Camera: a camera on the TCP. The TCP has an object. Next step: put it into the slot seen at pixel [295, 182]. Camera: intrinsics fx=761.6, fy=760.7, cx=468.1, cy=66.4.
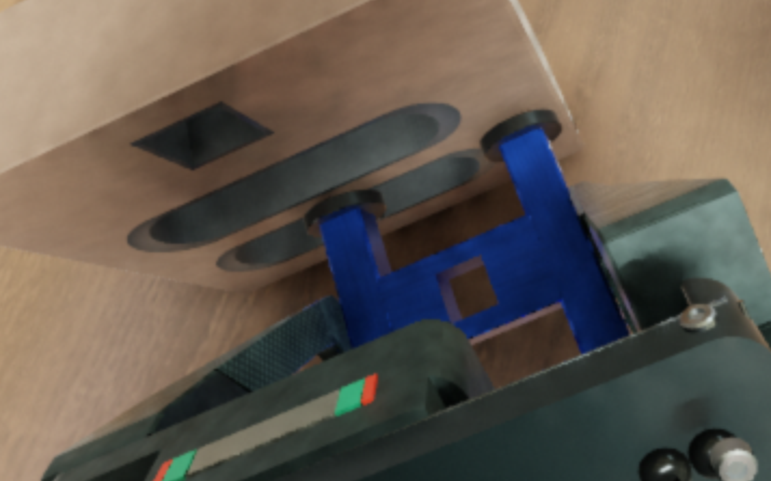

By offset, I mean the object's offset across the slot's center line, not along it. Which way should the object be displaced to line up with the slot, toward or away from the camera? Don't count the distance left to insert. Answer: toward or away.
toward
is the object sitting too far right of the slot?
yes
